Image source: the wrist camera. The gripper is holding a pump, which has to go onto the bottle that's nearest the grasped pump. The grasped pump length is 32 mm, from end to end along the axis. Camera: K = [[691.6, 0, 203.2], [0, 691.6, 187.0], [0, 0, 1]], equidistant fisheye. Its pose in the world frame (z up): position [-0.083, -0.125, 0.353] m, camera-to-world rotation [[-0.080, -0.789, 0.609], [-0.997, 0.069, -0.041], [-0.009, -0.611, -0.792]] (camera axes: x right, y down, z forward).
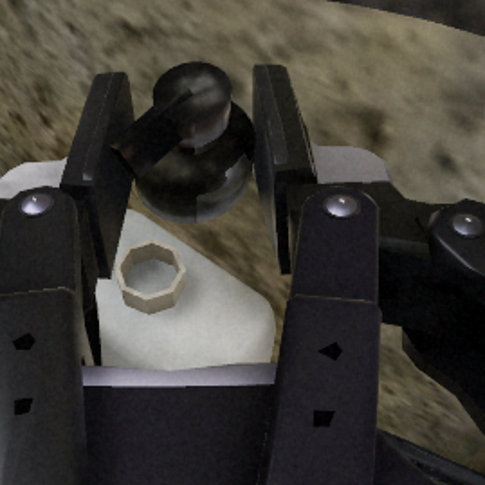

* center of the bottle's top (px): (149, 268)
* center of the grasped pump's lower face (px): (193, 173)
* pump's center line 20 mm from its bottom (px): (192, 122)
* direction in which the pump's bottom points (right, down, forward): [0.00, 0.46, 0.89]
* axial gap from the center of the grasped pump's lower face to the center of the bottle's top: 49.8 mm
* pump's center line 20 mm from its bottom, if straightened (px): (191, 107)

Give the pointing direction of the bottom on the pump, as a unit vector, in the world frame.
[0.18, 0.00, -0.98]

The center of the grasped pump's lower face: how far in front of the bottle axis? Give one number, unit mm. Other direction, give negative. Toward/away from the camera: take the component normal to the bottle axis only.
7.5

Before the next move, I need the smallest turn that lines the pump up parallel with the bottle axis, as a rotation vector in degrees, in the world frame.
[0, 10, 0]

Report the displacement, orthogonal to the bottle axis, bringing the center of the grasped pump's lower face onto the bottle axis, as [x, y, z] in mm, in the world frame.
[7.2, 12.8, 0.0]

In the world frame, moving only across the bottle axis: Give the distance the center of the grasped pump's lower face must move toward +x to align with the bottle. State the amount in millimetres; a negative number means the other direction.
7.2

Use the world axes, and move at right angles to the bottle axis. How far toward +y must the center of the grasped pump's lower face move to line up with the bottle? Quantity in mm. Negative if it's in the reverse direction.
12.8

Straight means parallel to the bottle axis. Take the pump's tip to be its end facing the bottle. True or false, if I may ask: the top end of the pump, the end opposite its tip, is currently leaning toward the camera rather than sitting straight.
True

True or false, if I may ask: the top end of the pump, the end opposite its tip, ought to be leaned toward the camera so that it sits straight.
False
